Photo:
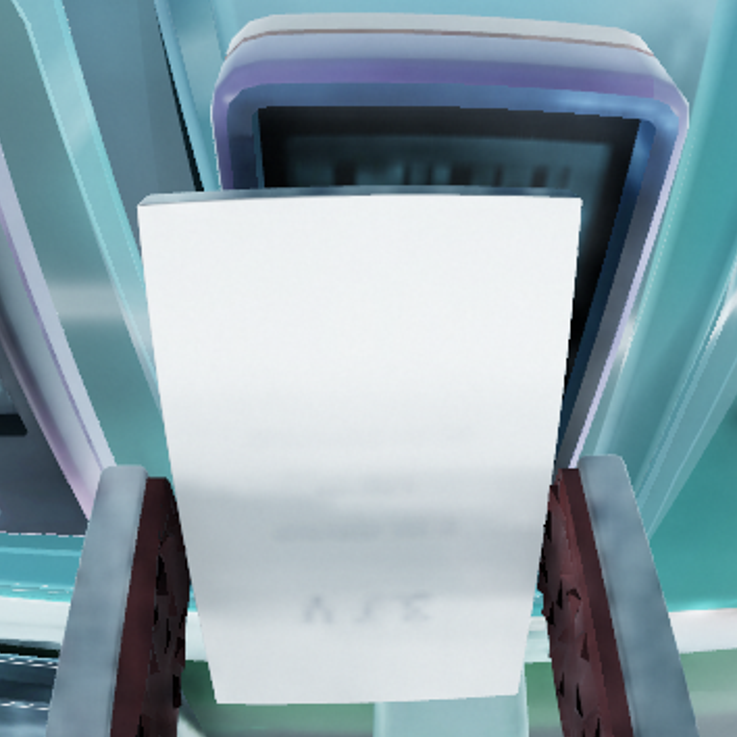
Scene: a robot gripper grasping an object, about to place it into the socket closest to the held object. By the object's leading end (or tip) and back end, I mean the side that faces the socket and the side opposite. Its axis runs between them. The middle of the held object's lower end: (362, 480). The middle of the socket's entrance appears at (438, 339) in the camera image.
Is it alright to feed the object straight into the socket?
No. Swing the object's back end 3° to the left and 23° away from the viewer, pivoting on its leading end. Shift the object 10 mm to the right. Then guide it straight in.
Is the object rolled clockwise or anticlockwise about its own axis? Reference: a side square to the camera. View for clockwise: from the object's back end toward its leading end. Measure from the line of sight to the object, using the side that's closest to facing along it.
clockwise
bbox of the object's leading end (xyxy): [147, 188, 569, 680]
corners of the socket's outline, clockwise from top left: (247, 105), (661, 118), (549, 483), (291, 486)
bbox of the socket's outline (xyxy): [247, 105, 661, 486]
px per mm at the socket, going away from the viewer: 5.3
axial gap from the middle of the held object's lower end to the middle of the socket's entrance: 22 mm
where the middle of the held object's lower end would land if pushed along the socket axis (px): (361, 343)
